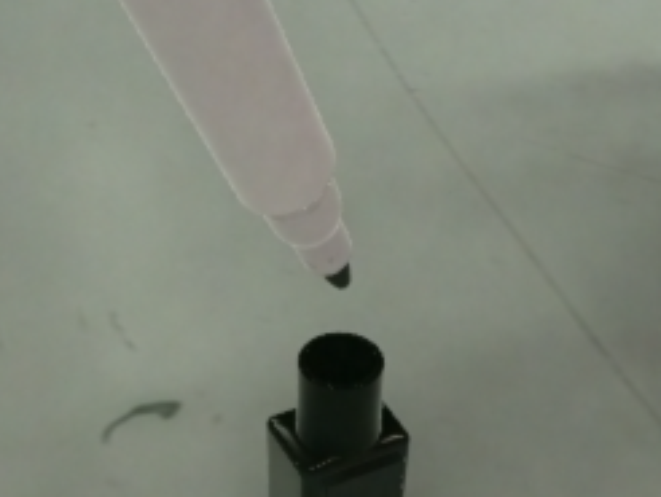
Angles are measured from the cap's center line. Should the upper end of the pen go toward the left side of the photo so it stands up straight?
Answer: No

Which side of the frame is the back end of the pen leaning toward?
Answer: Left

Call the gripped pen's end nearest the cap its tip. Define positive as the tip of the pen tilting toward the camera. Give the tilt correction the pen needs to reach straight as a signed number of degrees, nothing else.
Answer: 21

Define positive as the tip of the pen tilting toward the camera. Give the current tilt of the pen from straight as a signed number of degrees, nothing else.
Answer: -21
